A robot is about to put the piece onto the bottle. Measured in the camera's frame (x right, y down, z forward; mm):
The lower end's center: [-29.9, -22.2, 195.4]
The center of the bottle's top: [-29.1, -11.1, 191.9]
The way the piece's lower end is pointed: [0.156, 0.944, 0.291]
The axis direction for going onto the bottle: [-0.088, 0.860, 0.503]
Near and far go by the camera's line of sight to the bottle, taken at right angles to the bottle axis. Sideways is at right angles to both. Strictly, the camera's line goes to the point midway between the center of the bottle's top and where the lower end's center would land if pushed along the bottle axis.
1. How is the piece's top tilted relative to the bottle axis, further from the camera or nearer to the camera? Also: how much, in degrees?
15° further

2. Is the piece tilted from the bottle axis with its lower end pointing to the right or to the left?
Right

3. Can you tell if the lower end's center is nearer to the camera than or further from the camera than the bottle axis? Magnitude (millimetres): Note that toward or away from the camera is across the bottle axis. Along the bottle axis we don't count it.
9 mm further

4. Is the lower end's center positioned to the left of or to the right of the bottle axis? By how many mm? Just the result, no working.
0 mm
